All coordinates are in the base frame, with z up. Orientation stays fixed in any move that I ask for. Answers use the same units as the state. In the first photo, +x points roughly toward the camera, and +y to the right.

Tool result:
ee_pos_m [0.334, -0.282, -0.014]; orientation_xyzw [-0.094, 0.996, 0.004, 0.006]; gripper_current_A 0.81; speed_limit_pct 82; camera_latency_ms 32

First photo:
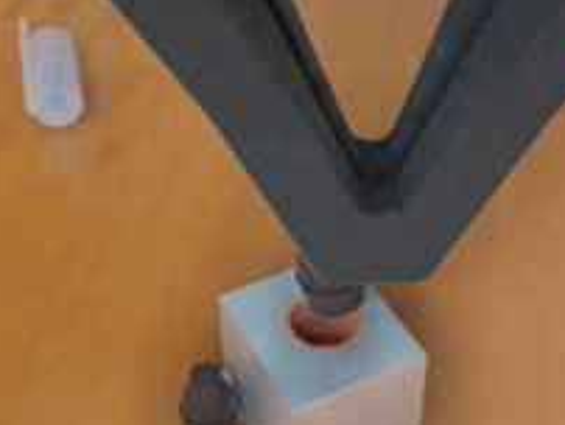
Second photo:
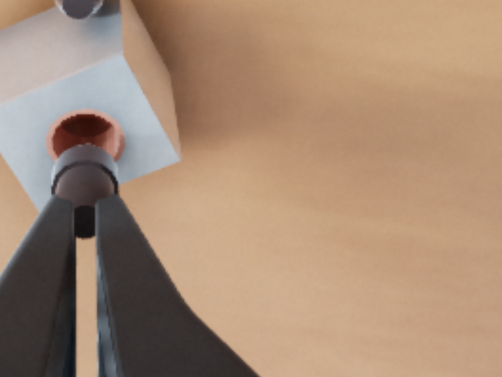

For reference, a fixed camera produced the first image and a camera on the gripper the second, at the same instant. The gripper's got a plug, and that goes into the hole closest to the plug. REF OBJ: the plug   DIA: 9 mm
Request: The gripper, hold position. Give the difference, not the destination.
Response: [0.000, 0.000, 0.000]
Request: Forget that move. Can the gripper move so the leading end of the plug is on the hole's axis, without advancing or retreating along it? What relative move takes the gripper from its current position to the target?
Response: [0.000, -0.002, 0.000]
